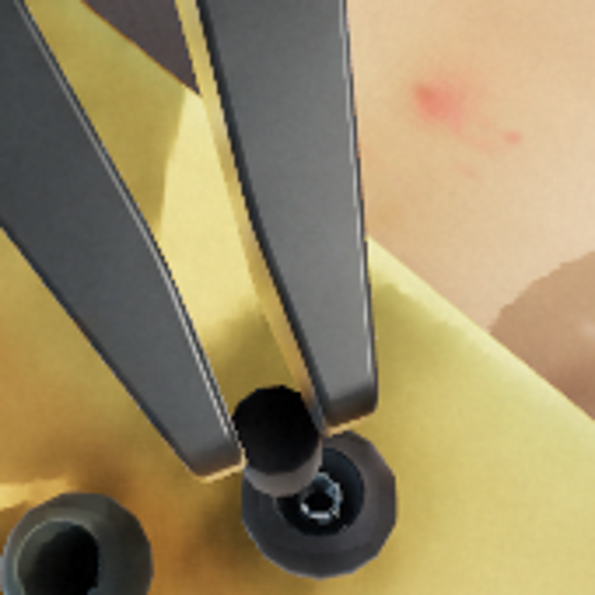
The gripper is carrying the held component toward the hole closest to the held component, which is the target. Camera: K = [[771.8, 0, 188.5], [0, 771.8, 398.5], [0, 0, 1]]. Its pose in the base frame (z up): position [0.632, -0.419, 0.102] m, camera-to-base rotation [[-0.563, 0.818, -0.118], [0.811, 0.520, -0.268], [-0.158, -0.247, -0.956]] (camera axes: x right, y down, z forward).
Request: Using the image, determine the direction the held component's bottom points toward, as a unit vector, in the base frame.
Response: [0.02, 0.00, -1.00]

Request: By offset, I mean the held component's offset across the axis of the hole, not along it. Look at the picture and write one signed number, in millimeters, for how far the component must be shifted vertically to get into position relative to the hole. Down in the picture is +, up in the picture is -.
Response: +2.2 mm

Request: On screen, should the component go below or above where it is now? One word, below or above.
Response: below

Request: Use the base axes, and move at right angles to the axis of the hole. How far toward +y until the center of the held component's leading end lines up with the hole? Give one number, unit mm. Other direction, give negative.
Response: 4.1
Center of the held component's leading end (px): (280, 457)
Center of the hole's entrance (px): (317, 491)
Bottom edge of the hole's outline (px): (319, 534)
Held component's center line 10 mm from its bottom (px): (276, 435)
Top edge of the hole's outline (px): (315, 448)
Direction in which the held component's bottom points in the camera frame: [0.15, 0.26, 0.95]

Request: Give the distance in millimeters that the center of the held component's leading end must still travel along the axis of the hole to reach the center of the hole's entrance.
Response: Can't tell exactly when looking along the axis: probably 7 to 18 mm. A side view would settle it.
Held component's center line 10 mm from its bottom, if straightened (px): (275, 437)
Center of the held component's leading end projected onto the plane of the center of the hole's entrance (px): (283, 471)
